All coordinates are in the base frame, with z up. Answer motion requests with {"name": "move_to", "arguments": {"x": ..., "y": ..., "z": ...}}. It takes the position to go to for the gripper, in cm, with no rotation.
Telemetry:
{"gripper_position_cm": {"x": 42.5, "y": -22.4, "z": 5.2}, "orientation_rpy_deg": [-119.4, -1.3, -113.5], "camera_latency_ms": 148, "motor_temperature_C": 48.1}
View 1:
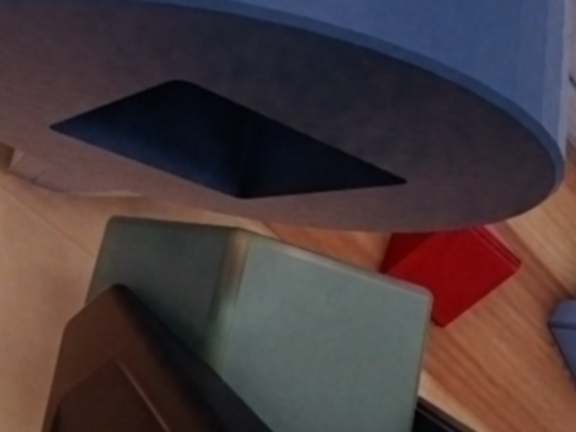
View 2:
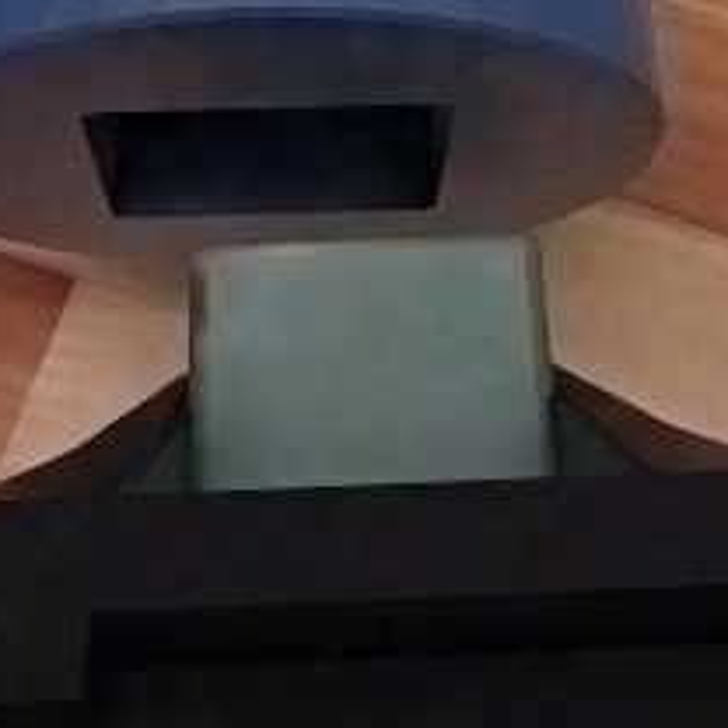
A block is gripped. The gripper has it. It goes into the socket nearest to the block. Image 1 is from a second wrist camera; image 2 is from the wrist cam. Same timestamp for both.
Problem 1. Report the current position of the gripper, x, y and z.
{"x": 42.5, "y": -22.4, "z": 5.2}
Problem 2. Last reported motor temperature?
48.1 C
